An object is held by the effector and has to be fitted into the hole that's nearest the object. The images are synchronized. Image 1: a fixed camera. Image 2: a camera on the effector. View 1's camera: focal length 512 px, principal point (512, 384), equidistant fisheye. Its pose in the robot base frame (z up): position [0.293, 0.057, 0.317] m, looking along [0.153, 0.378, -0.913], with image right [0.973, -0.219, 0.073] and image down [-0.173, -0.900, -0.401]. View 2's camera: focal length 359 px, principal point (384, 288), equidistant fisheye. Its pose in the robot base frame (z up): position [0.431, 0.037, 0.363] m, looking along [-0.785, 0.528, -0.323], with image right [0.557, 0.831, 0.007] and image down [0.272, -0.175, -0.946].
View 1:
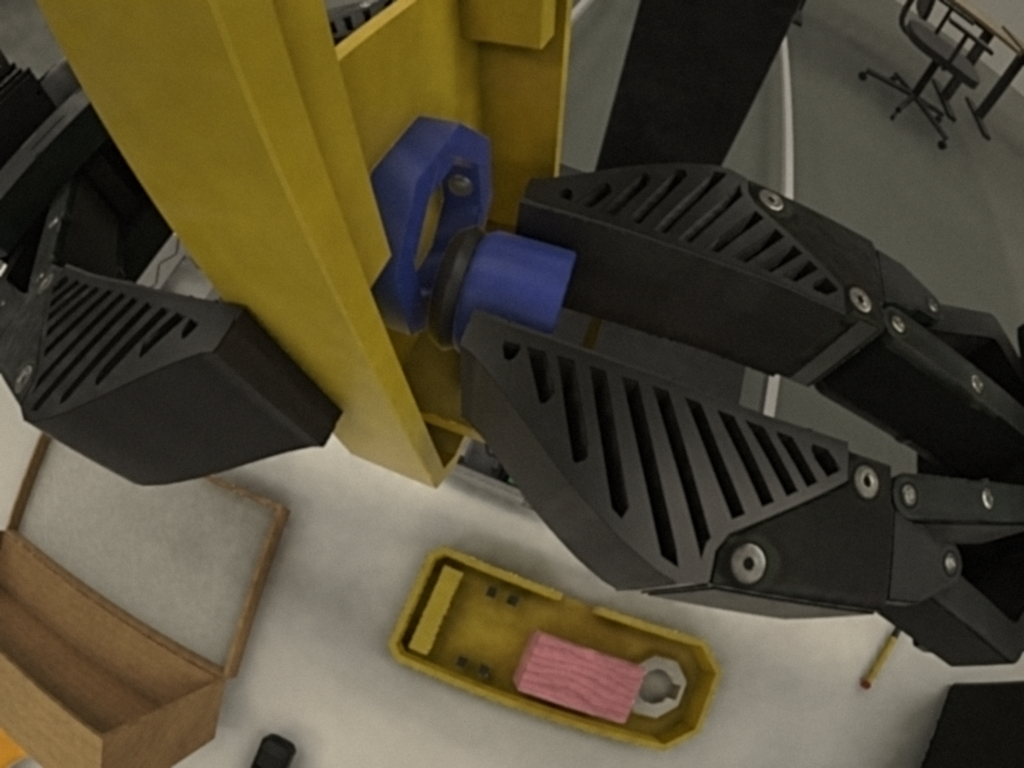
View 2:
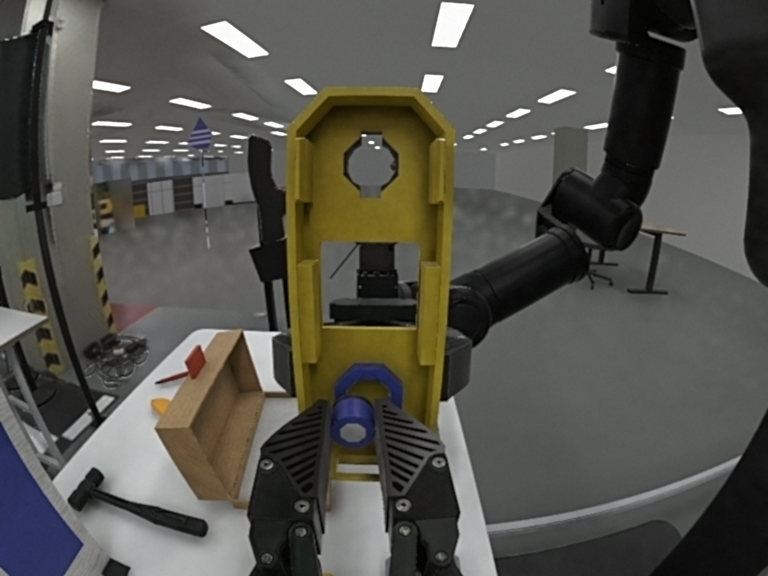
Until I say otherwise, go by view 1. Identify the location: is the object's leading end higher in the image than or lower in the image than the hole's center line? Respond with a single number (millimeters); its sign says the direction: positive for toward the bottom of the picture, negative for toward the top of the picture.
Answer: 8.9

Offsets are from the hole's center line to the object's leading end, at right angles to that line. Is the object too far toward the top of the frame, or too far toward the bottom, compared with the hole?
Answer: Too far toward the bottom

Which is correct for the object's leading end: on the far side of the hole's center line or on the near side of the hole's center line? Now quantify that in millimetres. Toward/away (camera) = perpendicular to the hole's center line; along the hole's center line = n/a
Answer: Near side, 1.6 mm

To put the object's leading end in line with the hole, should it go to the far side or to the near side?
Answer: Far side

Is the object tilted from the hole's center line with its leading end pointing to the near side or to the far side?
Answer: Near side
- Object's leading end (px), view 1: (447, 284)
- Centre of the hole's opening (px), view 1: (451, 231)
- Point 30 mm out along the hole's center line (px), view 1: (619, 279)
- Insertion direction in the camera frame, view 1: [-0.94, -0.31, 0.16]
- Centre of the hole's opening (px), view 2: (368, 399)
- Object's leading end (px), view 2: (352, 408)
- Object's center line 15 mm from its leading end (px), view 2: (352, 426)
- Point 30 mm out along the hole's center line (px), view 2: (366, 433)
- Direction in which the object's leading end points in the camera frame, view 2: [-0.08, -0.33, 0.94]
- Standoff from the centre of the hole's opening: 2.5 mm
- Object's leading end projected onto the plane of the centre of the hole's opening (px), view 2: (352, 405)
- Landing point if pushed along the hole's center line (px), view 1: (434, 280)

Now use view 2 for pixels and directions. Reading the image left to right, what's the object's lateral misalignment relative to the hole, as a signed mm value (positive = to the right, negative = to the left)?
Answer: -7.8 mm

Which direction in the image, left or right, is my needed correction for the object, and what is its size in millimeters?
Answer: Right, 7.8 mm
